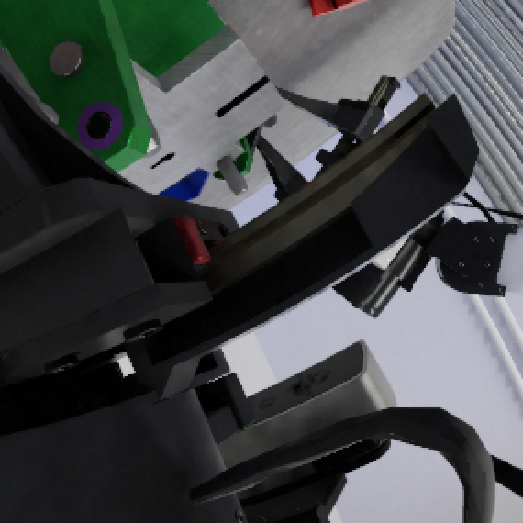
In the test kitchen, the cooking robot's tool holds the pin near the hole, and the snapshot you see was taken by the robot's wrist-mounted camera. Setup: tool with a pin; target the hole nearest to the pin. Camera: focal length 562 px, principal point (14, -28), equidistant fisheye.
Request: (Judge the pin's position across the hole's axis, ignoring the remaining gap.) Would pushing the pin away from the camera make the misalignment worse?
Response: No
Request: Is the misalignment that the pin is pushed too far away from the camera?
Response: No
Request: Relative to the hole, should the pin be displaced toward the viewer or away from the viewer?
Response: Away from the viewer
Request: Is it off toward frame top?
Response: No
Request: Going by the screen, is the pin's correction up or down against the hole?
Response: The correction is up on the screen.
